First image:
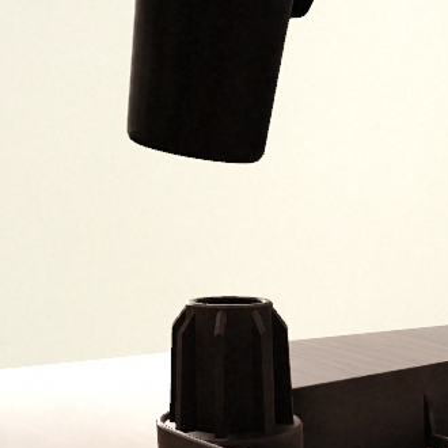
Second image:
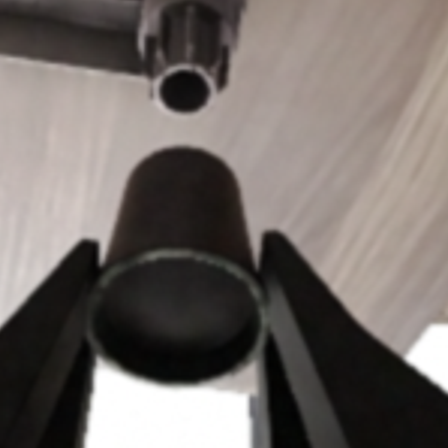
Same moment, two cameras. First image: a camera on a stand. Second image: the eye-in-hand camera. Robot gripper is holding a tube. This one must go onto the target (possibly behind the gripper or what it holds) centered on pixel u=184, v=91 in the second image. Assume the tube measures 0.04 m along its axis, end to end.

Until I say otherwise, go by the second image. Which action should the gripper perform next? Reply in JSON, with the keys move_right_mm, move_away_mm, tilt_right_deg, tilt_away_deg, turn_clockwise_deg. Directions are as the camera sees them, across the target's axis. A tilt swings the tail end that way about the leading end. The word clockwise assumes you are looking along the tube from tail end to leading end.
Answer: {"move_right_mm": -0.4, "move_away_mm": -7.9, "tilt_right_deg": 0, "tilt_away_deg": 13, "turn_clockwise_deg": 0}
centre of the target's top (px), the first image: (230, 300)
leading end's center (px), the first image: (195, 150)
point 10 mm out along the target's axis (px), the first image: (229, 240)
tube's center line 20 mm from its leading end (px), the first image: (210, 28)
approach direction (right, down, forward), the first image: [-0.02, 0.99, 0.15]
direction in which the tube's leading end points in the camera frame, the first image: [-0.20, 0.94, 0.27]
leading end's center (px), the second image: (182, 194)
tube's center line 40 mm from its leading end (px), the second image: (177, 325)
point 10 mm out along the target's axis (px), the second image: (183, 118)
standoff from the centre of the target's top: 24.9 mm
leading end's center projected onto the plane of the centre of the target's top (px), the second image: (185, 120)
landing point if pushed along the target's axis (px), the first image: (198, 296)
